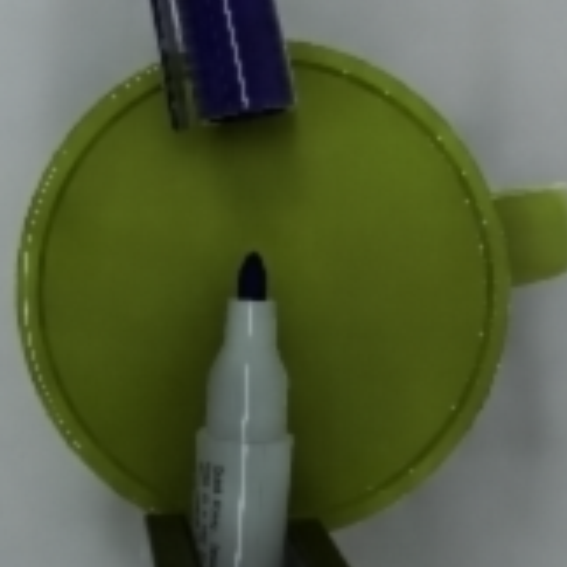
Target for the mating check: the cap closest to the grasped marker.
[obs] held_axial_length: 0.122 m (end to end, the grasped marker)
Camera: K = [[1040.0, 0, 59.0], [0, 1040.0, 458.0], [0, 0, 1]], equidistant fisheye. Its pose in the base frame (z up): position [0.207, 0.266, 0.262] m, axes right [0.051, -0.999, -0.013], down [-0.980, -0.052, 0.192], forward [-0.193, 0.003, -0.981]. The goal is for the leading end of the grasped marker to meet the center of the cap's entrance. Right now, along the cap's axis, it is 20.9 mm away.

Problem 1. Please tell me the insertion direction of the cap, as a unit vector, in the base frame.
[0.97, 0.24, 0.01]
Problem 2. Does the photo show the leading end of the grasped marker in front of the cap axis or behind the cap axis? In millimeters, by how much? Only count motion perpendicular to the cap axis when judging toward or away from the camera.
Hard to tell from this view: probably between 10.0 mm in front and 13.0 mm behind. I'd look again from closer, or from another side.
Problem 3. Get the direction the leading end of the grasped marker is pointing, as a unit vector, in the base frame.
[1.00, 0.03, 0.02]
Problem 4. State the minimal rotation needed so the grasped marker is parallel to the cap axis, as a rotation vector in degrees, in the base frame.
[0, 1, 12]
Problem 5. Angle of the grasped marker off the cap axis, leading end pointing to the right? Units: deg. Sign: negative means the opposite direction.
11.9
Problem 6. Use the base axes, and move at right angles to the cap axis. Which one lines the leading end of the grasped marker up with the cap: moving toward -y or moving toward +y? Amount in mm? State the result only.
-y, 3.0 mm
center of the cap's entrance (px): x=248, y=115
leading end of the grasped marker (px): x=253, y=251
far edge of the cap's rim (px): x=249, y=119
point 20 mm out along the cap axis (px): x=271, y=242
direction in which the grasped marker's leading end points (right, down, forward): [0.02, -0.98, -0.21]
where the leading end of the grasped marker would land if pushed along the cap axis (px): x=229, y=118
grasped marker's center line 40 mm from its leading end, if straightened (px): x=292, y=501
